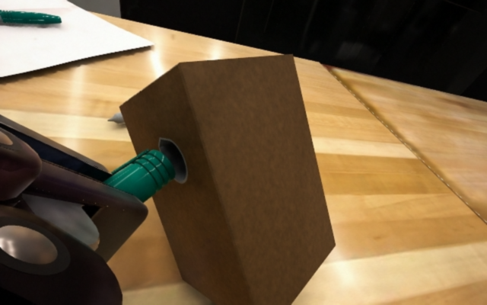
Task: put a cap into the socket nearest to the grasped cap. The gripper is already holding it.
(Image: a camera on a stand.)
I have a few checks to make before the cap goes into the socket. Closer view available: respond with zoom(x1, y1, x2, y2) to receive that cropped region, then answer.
zoom(100, 100, 210, 210)
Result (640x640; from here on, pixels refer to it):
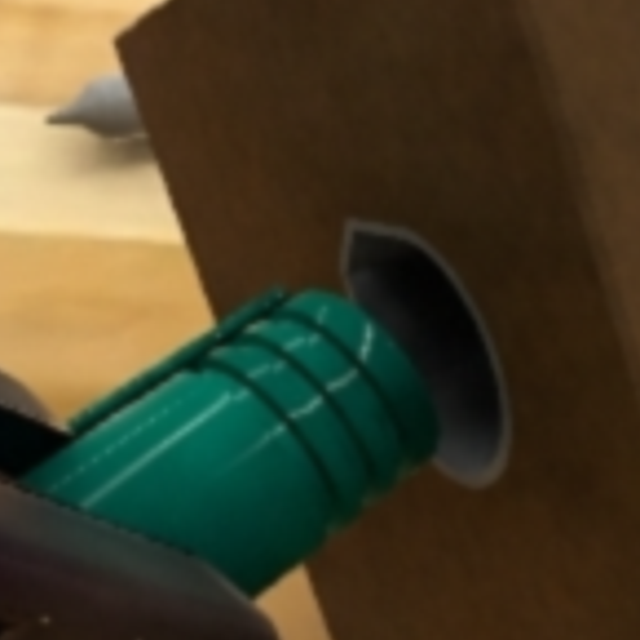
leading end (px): (363, 365)
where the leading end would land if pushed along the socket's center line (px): (421, 343)
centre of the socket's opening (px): (420, 346)
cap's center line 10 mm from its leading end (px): (218, 472)
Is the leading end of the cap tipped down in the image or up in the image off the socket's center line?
up
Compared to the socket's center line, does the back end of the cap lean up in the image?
no
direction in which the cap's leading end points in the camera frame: [0.58, -0.55, 0.61]
